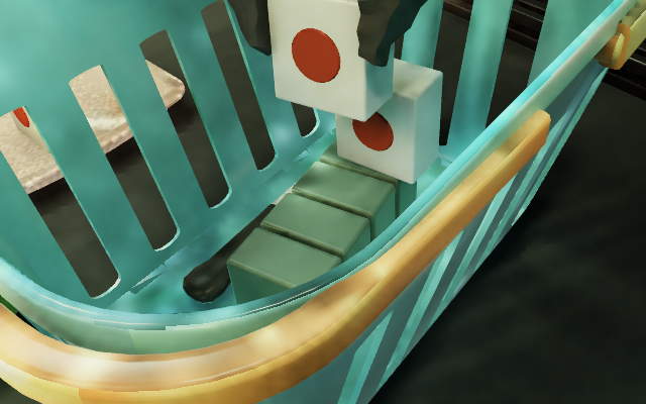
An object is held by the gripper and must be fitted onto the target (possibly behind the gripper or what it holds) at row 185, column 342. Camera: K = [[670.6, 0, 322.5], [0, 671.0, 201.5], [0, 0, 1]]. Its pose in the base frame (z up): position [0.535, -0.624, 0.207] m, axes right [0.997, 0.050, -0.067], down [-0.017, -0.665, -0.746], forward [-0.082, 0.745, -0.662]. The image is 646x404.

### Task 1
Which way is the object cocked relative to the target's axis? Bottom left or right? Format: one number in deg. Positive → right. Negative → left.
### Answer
-2

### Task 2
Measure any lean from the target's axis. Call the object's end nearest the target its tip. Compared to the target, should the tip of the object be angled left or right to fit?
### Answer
Right.

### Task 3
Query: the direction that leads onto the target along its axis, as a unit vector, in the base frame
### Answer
[0.00, 0.00, -1.00]

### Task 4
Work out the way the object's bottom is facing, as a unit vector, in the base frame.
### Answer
[-0.03, -0.07, -1.00]

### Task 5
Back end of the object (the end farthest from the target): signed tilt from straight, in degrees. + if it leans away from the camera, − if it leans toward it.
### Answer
4°

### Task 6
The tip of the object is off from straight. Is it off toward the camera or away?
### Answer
toward

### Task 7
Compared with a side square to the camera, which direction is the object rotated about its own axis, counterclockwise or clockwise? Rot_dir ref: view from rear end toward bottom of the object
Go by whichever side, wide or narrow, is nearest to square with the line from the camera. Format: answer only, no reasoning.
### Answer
clockwise

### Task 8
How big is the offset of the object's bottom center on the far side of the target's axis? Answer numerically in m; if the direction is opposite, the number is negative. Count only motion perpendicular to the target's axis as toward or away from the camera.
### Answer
-0.002

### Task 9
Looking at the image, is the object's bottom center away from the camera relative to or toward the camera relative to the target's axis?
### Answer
toward

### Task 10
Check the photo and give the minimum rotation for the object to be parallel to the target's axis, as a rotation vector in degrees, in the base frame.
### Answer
[4, -2, 0]

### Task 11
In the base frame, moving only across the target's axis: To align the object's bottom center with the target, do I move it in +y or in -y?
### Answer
+y

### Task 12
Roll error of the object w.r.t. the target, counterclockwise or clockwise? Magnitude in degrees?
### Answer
1 degree clockwise

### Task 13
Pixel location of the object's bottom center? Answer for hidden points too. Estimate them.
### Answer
(333, 97)

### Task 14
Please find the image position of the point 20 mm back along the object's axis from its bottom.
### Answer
(332, 42)

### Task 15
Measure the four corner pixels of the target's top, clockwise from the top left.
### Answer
(315, 158), (396, 183), (373, 215), (289, 187)

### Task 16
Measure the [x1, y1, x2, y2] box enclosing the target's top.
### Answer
[289, 158, 396, 215]

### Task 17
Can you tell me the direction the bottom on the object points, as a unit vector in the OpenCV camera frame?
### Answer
[0.03, 0.79, 0.61]

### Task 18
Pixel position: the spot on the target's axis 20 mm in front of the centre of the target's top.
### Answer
(340, 143)

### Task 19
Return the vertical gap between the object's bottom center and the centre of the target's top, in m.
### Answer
0.041

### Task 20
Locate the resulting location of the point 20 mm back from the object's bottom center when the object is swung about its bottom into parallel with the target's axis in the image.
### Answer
(330, 44)

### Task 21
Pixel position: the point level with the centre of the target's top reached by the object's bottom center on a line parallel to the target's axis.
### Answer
(339, 188)

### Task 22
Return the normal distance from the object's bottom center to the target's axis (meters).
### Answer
0.002
